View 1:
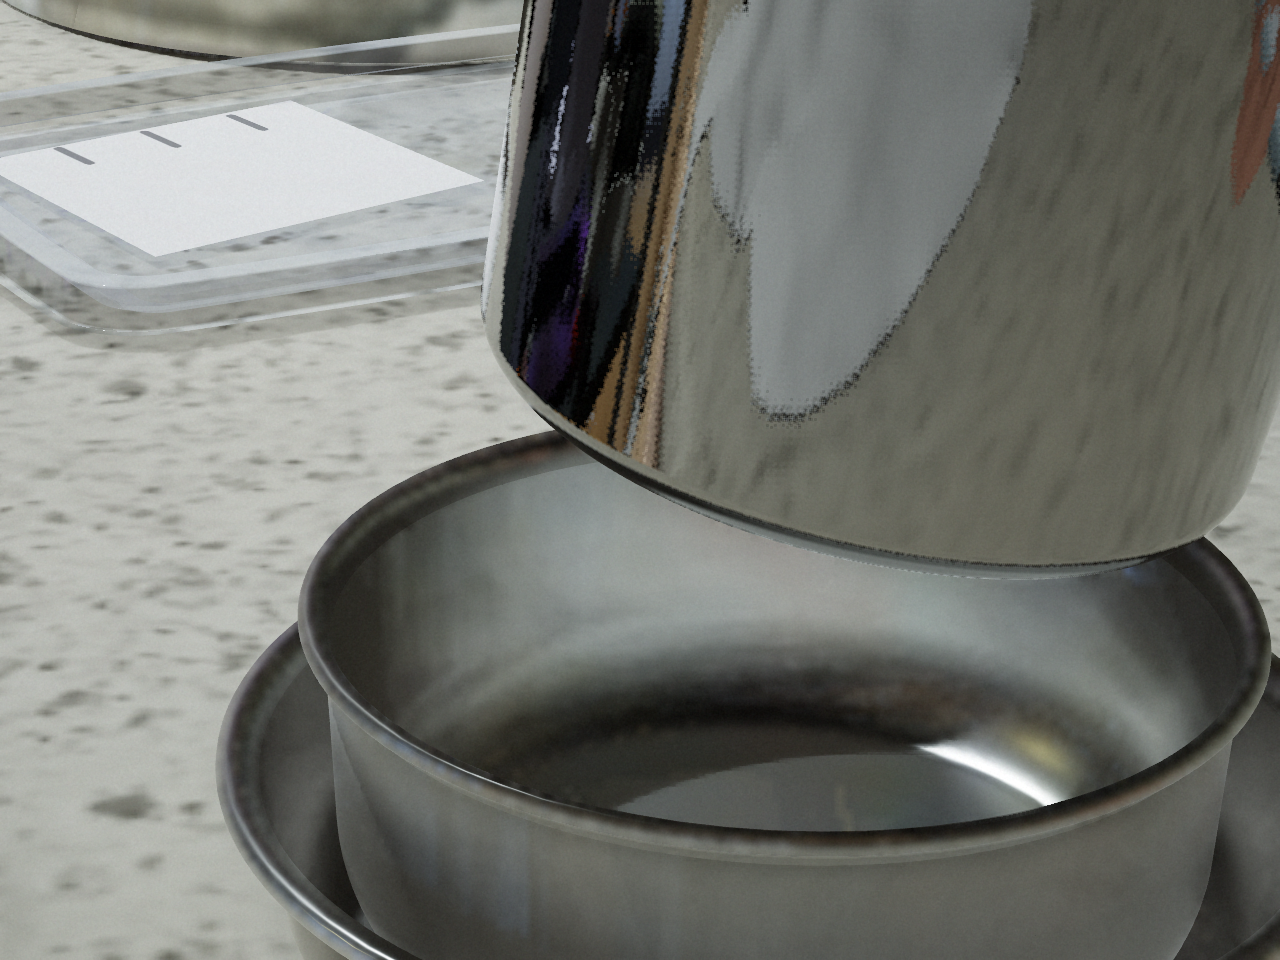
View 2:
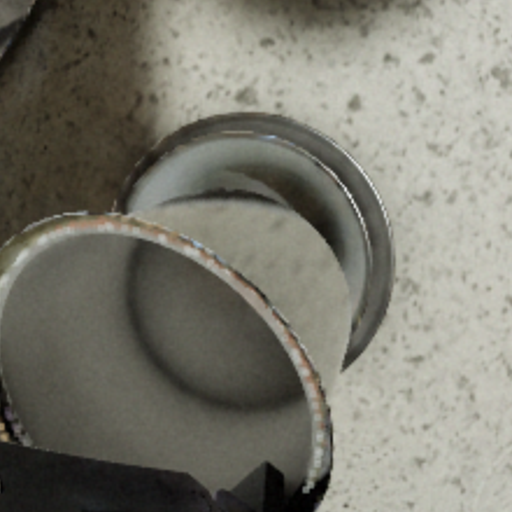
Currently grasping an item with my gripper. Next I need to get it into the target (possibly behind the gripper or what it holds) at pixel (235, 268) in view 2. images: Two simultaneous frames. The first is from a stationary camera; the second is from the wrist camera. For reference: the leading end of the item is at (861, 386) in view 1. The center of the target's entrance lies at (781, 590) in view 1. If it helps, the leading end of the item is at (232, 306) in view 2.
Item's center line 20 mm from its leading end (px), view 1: (901, 228)
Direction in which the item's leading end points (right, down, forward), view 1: [-0.19, 0.87, 0.46]
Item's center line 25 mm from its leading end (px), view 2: (206, 332)
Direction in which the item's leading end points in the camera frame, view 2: [0.33, -0.14, 0.93]
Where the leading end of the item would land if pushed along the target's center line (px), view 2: (244, 292)
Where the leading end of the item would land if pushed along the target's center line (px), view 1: (851, 567)
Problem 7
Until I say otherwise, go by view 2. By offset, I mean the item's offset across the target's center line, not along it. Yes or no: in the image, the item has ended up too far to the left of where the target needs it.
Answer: No
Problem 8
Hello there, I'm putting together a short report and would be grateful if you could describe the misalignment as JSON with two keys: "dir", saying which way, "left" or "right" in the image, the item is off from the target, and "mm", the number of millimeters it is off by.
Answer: {"dir": "right", "mm": 3.8}
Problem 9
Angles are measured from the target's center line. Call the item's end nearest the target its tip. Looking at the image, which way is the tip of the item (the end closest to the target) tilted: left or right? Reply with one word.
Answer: right
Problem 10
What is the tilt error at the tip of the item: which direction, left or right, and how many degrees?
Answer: Right, 7°
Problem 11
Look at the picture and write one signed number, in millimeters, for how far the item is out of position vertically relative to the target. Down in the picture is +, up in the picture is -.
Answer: +10.2 mm
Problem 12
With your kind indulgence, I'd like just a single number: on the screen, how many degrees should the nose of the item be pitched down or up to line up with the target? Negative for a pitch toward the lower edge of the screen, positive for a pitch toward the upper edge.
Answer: -8°
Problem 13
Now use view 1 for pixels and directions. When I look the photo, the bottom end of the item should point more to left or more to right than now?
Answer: right
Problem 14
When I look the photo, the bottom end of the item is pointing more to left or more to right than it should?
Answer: left
